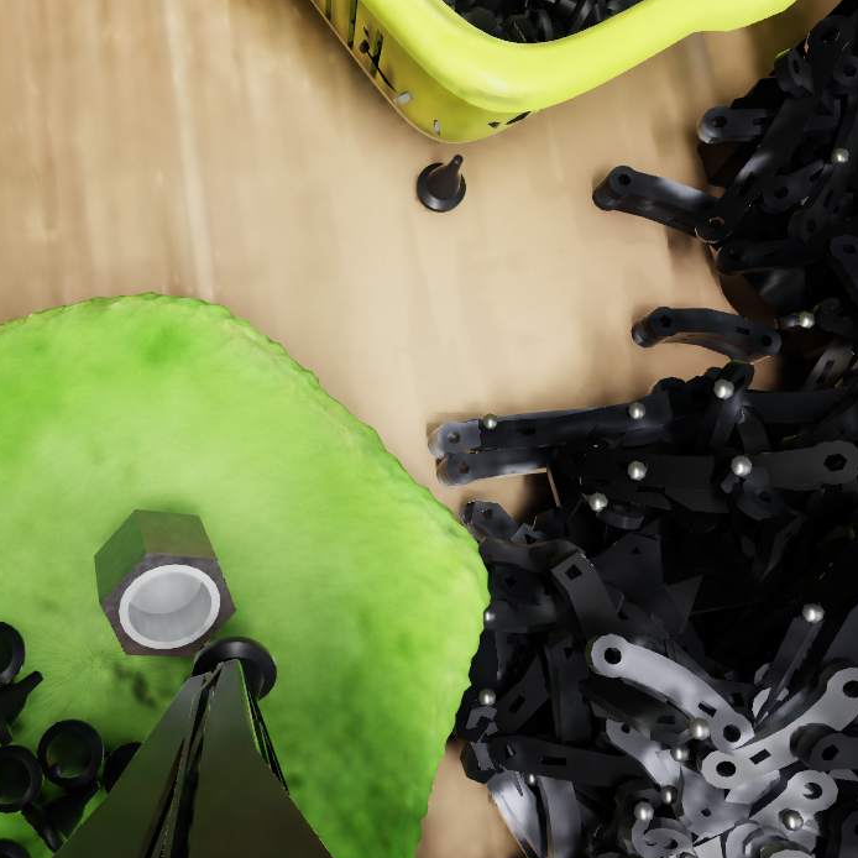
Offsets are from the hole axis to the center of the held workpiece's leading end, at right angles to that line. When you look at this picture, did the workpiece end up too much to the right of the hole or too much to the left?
right
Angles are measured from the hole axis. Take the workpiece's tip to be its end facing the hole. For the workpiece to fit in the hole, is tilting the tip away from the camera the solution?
No
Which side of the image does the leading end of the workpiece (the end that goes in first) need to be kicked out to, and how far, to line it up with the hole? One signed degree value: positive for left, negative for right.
10°
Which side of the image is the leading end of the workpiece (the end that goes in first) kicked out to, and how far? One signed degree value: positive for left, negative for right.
-10°
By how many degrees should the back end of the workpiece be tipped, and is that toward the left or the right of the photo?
10°, toward the right.
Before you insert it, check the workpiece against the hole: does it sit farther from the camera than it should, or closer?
Farther
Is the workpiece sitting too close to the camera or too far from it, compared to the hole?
Too far
